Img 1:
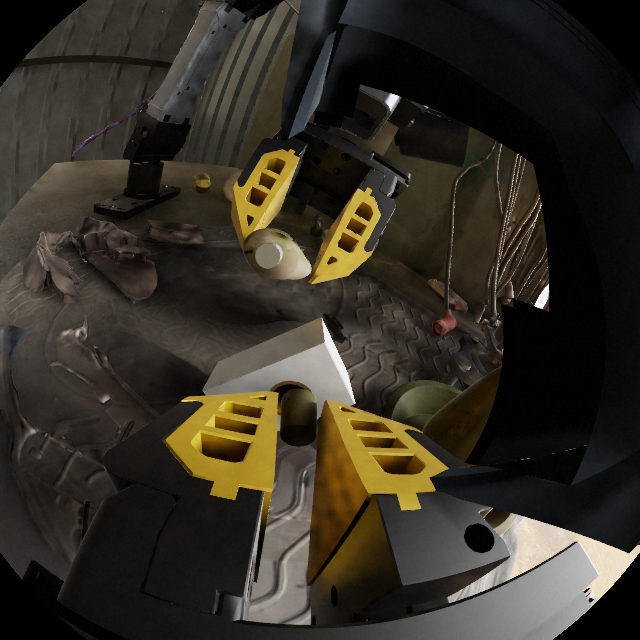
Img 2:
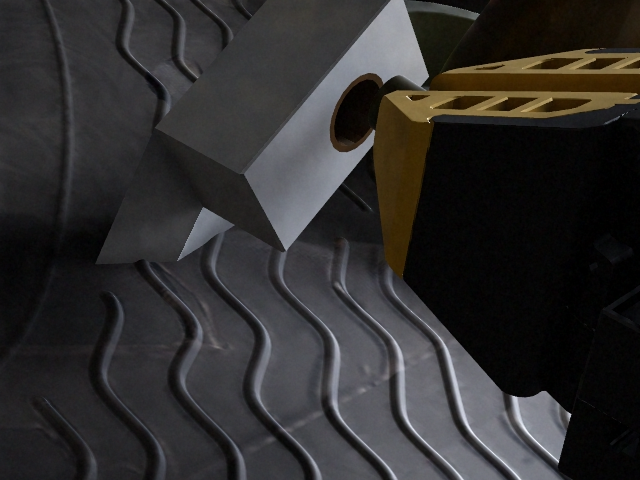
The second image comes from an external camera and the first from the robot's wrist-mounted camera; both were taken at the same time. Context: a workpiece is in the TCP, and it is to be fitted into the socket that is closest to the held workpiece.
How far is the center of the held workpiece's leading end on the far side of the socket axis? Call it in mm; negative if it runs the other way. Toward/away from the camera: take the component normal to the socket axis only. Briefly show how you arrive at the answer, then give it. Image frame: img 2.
Img 2: leading end at [387, 101], socket at [357, 113]
Img 1: leading end at [299, 401], socket at [290, 400]
Let g be the gap along the axis, d the offset away from img 2's camera, and s the offset downward in img 2
s ≈ -5.2 mm
In img 2 it looks 4.8 mm out along the axis: 0.85 g + 0.52 d = 4.8
In img 1 it looks 3.3 mm across the axis (right is positive): 0.83 d - 0.56 s = 3.3
Solving: g = 5.4 mm, d = 0.5 mm
So: +0.5
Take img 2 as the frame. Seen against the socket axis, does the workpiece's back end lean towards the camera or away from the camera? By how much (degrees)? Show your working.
If it were straight, the workpiece would be seen about 59° from end-on
It's seen about 62° from end-on
Its back end leans 62 - 59 = 3° away from the camera, so its leading end points towards the camera
So: away, 3°
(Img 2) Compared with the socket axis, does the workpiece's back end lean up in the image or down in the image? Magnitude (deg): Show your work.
Leading end at [387, 101]
10 mm back along its center line: [421, 122]
If it were straight, that would be at [421, 118]
The difference has a component of 3.4 px down in the image
At about 4.51 px/mm, that's 3.4 / 4.51 = 0.8 mm
Its back end leans asin(0.8 / 10) = 5° that way, so its leading end points up in the image
So: down, 5°
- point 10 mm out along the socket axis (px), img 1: [289, 415]
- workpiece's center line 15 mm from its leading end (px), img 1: [298, 430]
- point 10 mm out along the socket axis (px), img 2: [391, 129]
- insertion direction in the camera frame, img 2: [-0.75, -0.42, 0.51]
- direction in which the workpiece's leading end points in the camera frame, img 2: [-0.74, -0.49, 0.45]
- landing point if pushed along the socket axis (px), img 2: [368, 93]
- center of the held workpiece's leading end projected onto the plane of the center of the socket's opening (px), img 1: [299, 393]
